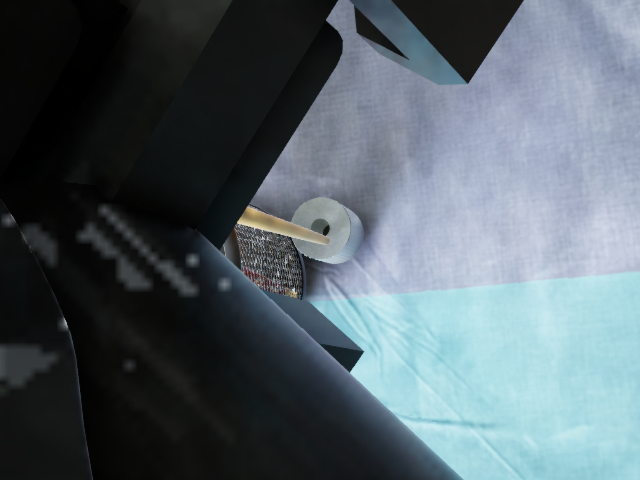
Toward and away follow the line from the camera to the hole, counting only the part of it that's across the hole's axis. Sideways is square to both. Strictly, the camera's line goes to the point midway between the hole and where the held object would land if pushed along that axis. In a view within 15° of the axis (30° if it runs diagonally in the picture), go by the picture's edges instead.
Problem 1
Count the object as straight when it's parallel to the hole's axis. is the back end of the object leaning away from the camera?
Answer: yes

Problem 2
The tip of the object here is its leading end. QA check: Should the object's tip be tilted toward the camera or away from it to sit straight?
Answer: The tip should be tilted 11° away from the camera.

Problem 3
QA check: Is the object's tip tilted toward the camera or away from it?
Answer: The tip is tilted 11° toward the camera.

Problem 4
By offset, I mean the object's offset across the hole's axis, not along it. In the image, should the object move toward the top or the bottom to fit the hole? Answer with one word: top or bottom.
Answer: top

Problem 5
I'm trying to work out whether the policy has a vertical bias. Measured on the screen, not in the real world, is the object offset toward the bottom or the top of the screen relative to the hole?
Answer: Bottom

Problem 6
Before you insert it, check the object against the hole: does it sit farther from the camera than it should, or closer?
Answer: Closer
